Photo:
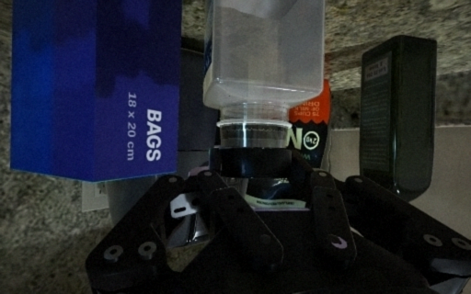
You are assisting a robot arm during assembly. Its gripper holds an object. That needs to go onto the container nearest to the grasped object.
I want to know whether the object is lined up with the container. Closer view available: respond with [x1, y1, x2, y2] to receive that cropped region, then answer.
[190, 110, 300, 220]
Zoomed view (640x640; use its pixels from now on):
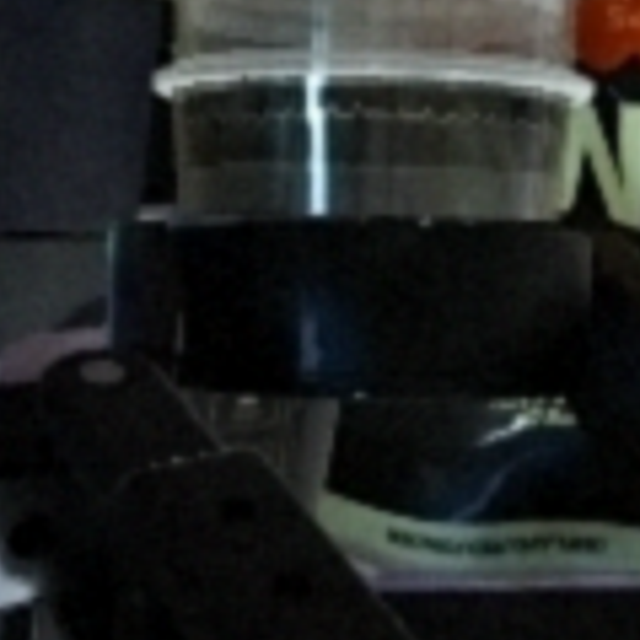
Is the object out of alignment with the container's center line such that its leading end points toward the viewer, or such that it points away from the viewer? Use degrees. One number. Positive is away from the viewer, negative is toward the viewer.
3
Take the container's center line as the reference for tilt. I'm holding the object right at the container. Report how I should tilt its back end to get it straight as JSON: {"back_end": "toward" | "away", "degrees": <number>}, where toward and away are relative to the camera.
{"back_end": "away", "degrees": 3}
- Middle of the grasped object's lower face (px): (371, 234)
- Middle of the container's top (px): (367, 216)
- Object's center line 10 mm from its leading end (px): (370, 311)
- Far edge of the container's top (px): (367, 217)
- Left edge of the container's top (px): (177, 211)
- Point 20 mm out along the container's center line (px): (362, 372)
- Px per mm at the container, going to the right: 7.8
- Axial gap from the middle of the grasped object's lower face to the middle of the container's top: 2.3 mm
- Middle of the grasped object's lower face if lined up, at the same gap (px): (366, 234)
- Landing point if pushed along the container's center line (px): (372, 216)
